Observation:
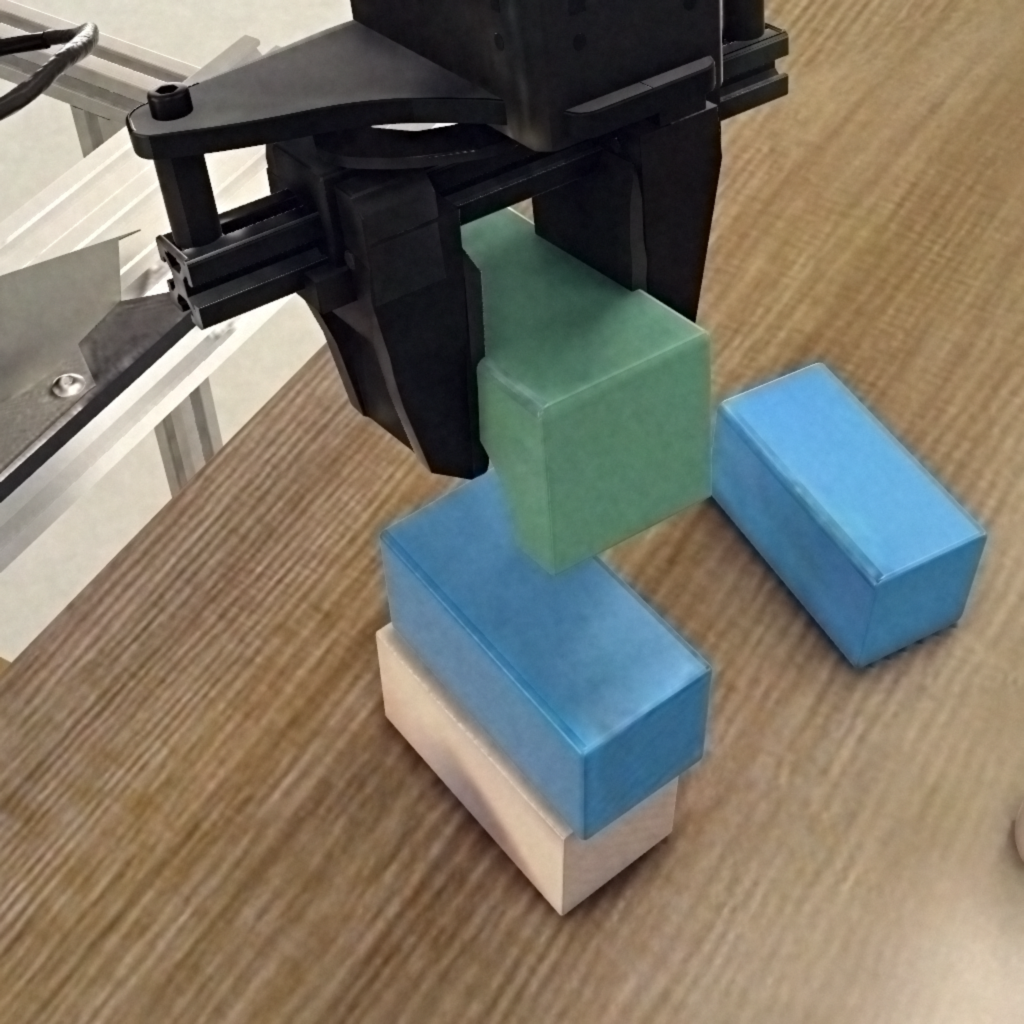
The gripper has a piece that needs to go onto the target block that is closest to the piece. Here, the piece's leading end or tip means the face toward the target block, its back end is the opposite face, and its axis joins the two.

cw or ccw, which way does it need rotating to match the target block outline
ccw
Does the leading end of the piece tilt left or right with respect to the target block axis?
Right
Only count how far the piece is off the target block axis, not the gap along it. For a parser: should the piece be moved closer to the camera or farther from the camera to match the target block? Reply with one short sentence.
It should be moved closer to the camera.
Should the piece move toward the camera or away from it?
toward
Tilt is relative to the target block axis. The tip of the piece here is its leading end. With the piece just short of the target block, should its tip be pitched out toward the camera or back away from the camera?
Back away from the camera
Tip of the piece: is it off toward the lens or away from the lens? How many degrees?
Toward the lens, 10°
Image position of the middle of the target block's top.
[539, 595]
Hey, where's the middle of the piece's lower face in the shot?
[523, 446]
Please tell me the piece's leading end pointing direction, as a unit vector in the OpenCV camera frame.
[0.10, 0.78, 0.62]
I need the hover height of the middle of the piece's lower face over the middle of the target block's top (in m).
0.0342 m
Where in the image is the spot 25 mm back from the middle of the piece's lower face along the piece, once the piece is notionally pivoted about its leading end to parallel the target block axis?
[521, 331]
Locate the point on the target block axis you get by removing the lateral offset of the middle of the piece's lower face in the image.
[538, 463]
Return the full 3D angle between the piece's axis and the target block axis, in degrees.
11 degrees
